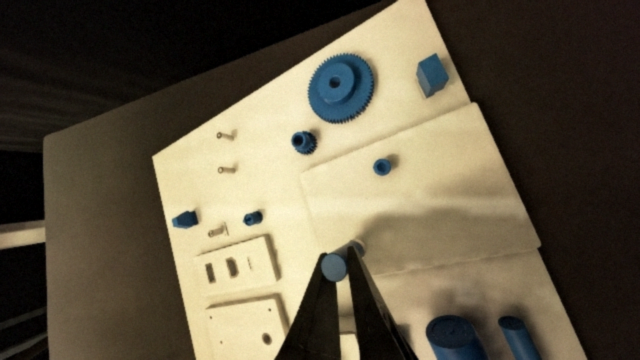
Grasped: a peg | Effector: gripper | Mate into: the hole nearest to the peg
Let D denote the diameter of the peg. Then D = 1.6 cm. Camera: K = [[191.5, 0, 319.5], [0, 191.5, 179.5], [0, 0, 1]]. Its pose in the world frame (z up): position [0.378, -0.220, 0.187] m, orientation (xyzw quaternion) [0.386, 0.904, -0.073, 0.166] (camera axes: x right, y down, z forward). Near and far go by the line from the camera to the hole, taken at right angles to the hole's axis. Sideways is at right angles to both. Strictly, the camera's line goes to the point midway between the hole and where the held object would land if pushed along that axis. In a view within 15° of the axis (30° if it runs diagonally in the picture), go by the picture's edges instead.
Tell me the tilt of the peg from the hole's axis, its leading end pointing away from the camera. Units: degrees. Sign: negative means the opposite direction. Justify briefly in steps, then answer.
Leading end at (354, 251)
30 mm back along its center line: (343, 259)
If it were straight, that would be at (345, 266)
The difference has a component of 3.9 px nearer to the camera
At about 1.39 px/mm, that's 3.9 / 1.39 = 2.8 mm
Its rear end leans asin(2.8 / 30) = 5° that way, so its leading end points further from the camera
Answer: 5

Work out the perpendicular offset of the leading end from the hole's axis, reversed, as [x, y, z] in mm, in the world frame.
[1.4, 1.1, 0.0]

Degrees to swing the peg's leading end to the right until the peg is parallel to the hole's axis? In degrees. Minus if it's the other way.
-6

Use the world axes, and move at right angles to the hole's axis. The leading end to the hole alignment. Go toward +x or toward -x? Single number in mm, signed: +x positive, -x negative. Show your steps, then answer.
Move to the right ≈ 0.7 mm, along [-0.29, 0.96, 0.00]
Move further from the camera ≈ 1.6 mm, along [0.96, 0.29, 0.00]
x: 0.7 × -0.29 + 1.6 × 0.96 = 1.3 mm
Answer: 1.3

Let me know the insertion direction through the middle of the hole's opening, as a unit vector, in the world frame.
[0.00, 0.00, -1.00]

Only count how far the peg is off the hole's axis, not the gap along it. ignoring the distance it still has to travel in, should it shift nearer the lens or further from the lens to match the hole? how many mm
further from the lens, 1.6 mm
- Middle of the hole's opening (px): (356, 248)
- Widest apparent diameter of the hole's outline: 21 px
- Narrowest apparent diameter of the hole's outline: 18 px
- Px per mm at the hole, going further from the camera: 1.1
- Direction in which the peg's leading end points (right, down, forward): [0.41, 0.14, 0.90]
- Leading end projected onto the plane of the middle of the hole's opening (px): (356, 246)
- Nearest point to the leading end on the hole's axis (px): (354, 253)
